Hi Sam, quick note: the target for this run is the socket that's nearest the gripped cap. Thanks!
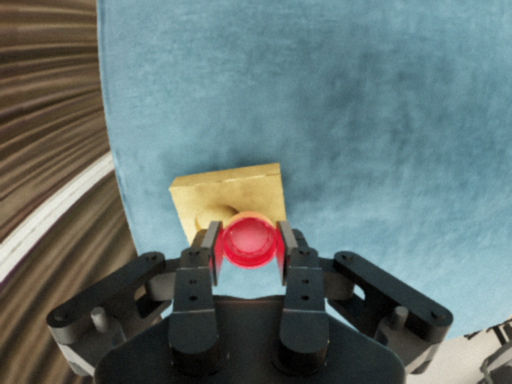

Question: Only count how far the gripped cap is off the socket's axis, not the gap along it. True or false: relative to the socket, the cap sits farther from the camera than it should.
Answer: False
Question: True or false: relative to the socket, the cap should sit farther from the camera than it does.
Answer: True
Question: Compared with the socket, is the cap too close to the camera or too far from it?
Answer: Too close
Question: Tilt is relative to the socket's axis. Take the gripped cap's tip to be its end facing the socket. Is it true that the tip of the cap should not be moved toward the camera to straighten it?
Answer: No
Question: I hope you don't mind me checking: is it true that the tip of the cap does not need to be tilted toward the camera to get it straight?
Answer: No
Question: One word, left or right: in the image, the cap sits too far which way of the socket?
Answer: right
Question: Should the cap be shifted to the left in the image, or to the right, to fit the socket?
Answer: It should be shifted to the left.
